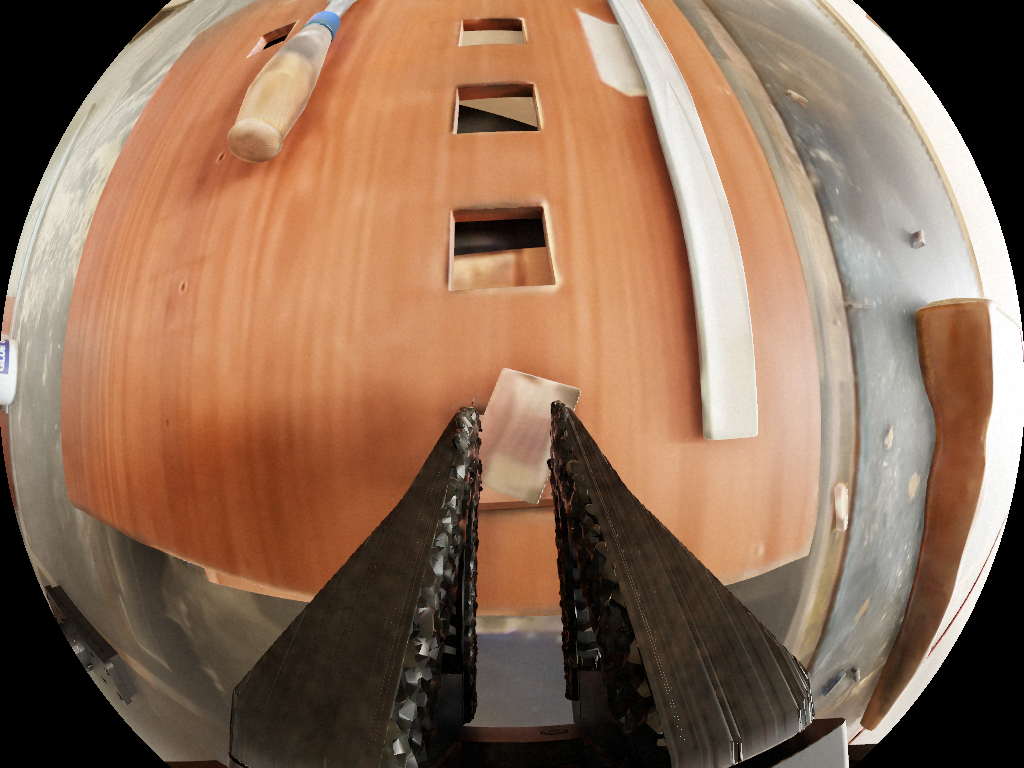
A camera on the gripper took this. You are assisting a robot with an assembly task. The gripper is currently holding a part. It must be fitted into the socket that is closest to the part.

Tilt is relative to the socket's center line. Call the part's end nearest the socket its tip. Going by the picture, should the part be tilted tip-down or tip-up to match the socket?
tip-down

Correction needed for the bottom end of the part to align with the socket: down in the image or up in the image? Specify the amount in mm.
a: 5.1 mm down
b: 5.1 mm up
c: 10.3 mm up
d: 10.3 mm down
d

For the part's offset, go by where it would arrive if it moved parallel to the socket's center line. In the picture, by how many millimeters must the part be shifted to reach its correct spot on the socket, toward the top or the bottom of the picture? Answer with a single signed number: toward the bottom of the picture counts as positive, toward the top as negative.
+10.3 mm
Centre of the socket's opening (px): (507, 461)
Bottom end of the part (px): (518, 431)
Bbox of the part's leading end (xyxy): [462, 360, 577, 497]
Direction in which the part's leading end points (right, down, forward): [0.01, -0.06, 1.00]
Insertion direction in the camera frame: [-0.01, 0.06, 1.00]

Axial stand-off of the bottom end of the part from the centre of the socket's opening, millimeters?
Unclear when looking along the axis: roughly 9 to 21 mm. A look from the side would help.
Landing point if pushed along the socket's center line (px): (517, 428)
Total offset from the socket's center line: 10.8 mm
